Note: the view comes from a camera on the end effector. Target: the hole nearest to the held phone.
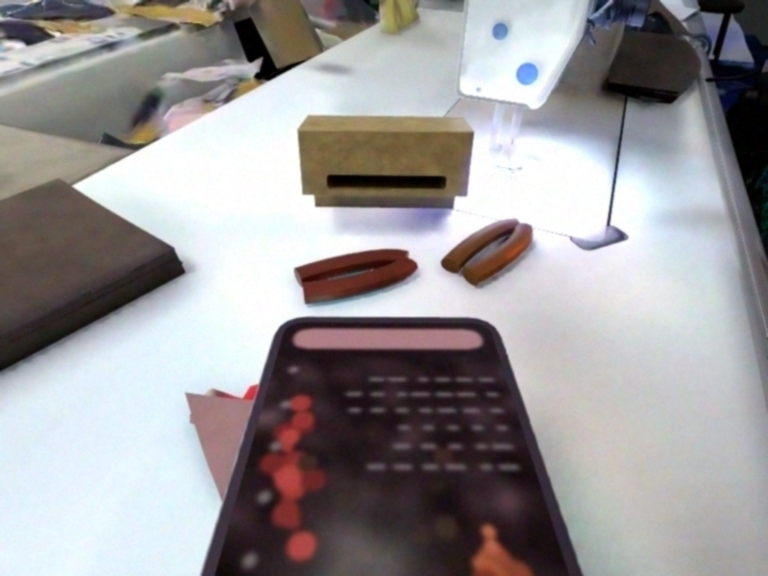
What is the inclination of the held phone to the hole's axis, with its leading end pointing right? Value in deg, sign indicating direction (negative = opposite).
0
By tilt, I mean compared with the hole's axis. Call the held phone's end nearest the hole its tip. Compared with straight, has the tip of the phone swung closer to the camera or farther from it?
closer
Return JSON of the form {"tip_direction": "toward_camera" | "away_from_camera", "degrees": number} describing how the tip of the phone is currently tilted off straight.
{"tip_direction": "toward_camera", "degrees": 2}
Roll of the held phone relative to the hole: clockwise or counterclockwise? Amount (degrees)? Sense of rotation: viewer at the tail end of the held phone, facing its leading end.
0°
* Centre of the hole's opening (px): [386, 183]
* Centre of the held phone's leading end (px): [387, 324]
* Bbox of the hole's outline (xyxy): [327, 174, 446, 191]
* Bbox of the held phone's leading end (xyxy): [293, 314, 479, 332]
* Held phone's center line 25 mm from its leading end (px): [388, 372]
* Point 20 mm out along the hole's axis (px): [386, 192]
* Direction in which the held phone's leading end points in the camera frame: [0.00, -0.53, 0.85]
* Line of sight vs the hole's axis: 17°
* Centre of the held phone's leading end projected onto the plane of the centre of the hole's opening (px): [386, 182]
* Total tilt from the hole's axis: 2°
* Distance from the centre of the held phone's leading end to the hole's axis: 0 mm
